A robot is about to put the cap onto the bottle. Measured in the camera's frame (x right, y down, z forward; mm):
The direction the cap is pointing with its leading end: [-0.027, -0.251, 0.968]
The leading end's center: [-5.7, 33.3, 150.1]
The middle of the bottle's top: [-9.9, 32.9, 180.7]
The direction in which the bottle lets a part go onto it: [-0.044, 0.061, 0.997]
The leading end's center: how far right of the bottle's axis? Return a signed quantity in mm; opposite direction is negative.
2.9

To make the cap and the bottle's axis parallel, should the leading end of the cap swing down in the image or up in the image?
down

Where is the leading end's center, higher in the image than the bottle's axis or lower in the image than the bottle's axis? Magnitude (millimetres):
2.3 mm lower

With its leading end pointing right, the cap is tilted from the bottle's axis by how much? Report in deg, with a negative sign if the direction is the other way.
0.8
